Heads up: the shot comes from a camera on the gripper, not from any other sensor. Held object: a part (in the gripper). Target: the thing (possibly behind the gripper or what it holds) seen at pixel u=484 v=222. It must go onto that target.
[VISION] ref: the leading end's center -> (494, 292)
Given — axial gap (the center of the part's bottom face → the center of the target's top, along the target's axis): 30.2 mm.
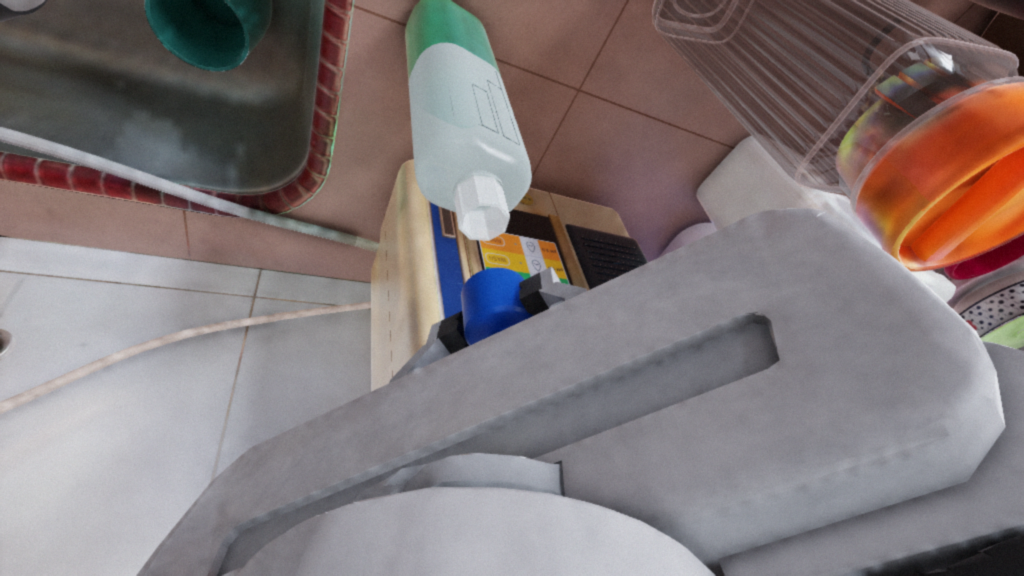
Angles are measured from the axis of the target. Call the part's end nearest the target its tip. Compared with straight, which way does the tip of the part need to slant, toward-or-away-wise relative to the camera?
Toward the camera
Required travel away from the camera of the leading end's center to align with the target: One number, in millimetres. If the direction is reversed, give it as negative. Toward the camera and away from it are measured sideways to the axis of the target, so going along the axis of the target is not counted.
-12.9
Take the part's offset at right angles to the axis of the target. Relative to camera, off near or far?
Far
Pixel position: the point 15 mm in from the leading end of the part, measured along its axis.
(498, 317)
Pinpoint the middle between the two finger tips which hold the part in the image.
(500, 307)
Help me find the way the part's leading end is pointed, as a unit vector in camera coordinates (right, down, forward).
[-0.14, -0.66, 0.74]
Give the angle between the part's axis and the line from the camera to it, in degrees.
43
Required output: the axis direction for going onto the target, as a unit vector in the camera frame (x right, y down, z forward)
[-0.18, -0.77, 0.61]
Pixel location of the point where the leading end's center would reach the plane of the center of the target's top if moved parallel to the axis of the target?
(484, 243)
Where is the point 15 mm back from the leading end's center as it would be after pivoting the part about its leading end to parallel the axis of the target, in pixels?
(500, 320)
